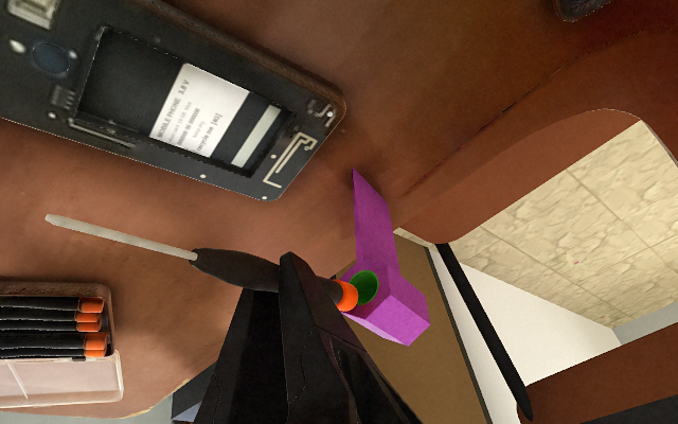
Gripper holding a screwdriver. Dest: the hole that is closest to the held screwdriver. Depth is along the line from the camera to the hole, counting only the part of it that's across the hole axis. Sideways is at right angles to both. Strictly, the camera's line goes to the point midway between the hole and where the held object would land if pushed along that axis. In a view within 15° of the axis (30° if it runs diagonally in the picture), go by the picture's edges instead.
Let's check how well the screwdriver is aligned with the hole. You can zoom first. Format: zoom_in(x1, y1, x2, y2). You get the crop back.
zoom_in(290, 240, 400, 350)
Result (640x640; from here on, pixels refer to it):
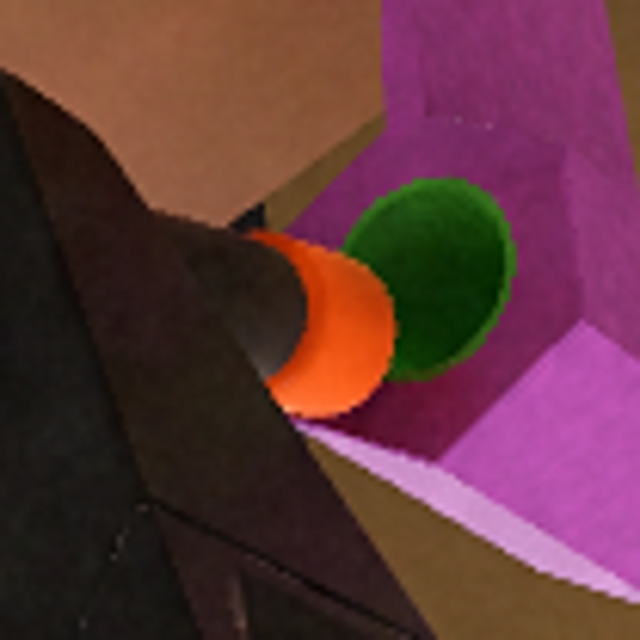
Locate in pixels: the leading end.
[330, 335]
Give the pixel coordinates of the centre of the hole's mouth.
[419, 278]
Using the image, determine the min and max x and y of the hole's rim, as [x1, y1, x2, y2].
[336, 186, 506, 372]
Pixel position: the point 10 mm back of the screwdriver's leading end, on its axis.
[261, 317]
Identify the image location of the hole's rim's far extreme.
[355, 236]
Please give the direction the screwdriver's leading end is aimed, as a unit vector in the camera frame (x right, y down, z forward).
[0.48, 0.28, 0.83]
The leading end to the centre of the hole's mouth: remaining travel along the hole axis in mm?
3.4 mm
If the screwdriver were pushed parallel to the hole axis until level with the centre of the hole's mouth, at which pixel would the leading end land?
[355, 352]
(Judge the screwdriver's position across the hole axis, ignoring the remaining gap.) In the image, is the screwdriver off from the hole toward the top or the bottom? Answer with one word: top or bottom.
bottom
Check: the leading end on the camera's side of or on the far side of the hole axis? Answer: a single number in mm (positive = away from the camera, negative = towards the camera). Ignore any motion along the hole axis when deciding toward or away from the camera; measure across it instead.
1.2
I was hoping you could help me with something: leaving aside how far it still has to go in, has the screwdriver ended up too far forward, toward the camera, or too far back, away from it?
back
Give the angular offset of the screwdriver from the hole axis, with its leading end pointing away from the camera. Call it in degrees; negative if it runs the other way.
12
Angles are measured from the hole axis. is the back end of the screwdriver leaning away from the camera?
no
